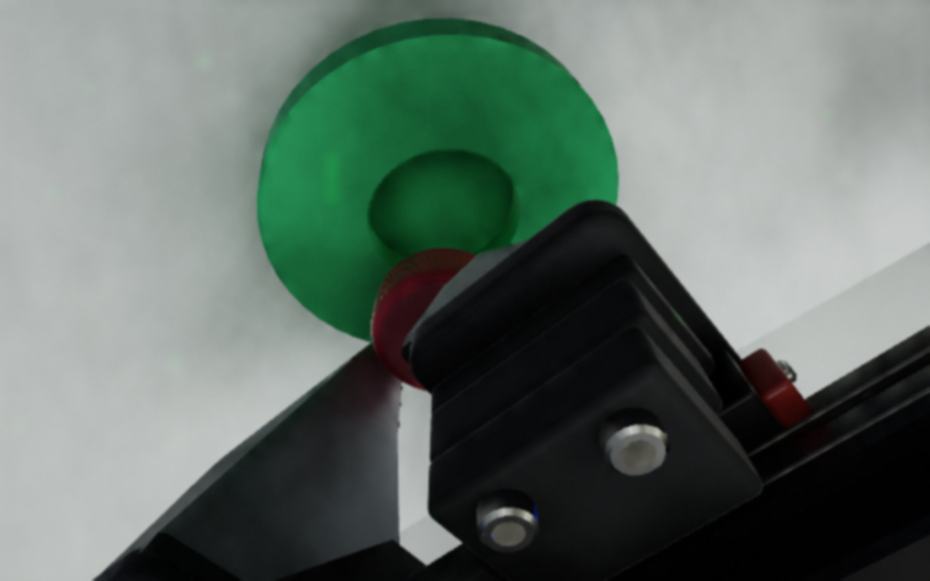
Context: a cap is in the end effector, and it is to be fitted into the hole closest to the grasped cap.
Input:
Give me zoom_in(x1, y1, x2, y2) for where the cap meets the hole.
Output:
zoom_in(160, 30, 570, 440)
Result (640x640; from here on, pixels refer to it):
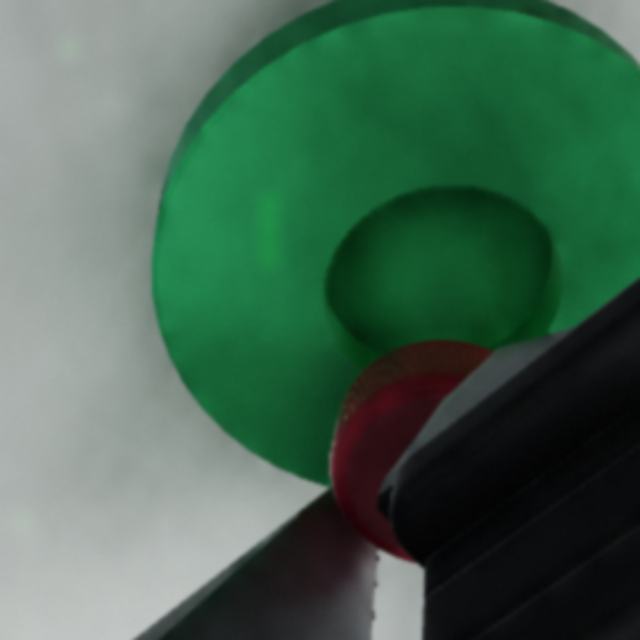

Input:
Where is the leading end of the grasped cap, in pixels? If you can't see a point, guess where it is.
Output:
(443, 437)

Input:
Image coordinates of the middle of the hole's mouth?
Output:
(445, 295)

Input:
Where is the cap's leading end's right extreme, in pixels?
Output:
(548, 419)

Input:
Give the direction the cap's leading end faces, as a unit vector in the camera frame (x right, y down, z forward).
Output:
[0.00, -0.46, 0.89]

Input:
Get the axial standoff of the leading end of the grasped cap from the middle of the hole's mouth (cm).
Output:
0.76

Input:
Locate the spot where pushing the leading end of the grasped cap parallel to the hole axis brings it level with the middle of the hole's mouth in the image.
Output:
(436, 404)

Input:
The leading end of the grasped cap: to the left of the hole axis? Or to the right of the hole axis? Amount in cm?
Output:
0.48 cm left

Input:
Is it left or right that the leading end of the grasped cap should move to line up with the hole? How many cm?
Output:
0.48 cm right

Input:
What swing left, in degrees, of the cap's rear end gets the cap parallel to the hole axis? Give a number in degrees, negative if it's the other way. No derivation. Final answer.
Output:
-7

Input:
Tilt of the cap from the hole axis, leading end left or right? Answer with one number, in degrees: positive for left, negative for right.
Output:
-7

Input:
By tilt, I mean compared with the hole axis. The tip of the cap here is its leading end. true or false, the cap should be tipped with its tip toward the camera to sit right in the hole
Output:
true

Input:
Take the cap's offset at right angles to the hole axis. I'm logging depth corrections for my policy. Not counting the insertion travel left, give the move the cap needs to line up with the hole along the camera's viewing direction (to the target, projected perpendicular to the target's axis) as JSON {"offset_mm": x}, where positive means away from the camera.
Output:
{"offset_mm": -18.7}

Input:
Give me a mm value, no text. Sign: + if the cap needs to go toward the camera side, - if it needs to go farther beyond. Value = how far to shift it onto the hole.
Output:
18.7
